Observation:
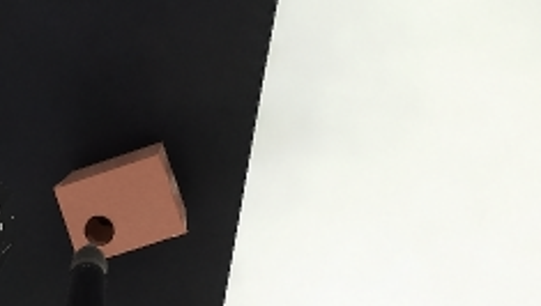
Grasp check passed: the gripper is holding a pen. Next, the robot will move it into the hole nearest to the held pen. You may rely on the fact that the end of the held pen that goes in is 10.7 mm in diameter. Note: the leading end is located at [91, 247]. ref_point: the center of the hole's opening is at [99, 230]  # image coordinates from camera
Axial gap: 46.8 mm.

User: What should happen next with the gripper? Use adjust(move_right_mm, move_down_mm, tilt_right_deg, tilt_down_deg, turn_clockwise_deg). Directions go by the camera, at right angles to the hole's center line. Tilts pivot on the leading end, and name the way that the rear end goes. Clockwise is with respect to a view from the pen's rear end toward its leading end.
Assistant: adjust(-2.3, 4.1, -5, -1, 0)
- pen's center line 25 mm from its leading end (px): [88, 268]
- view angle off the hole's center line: 13°
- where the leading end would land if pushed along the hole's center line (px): [105, 220]
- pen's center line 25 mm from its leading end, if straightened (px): [81, 266]
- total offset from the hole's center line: 4.7 mm
